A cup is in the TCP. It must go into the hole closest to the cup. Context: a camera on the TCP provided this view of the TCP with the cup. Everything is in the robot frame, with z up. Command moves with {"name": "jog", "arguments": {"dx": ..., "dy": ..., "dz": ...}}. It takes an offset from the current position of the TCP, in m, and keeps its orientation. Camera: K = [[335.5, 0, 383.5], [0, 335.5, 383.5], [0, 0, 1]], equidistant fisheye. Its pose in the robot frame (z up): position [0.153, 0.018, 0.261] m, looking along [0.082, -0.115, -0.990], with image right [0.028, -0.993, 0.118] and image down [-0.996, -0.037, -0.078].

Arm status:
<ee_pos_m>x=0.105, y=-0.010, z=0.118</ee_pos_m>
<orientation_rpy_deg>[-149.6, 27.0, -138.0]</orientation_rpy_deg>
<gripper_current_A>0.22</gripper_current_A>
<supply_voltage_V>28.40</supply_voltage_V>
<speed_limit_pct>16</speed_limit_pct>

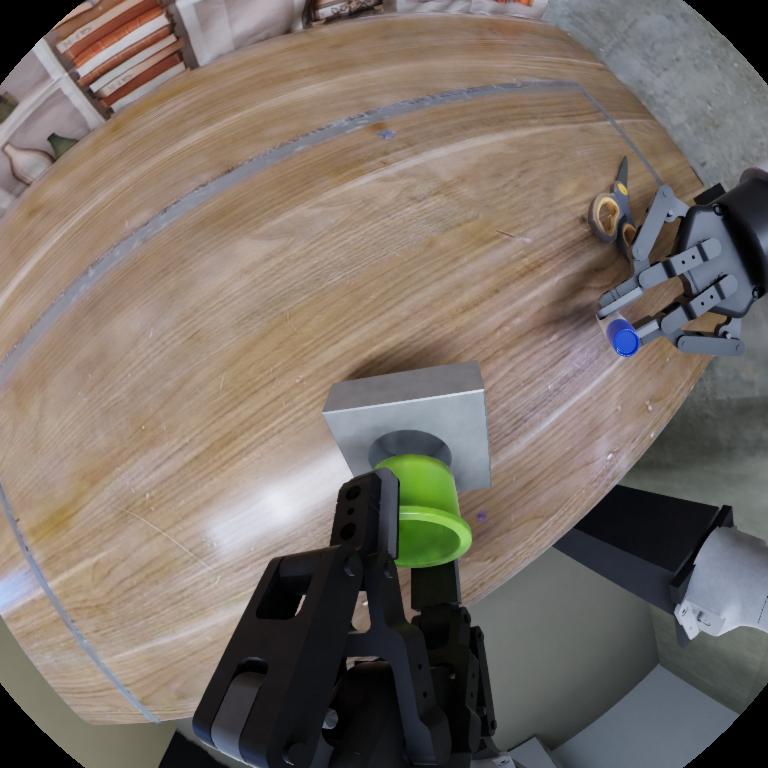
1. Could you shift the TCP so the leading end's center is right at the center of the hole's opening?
{"name": "jog", "arguments": {"dx": 0.008, "dy": -0.001, "dz": -0.014}}
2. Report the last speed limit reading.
16%
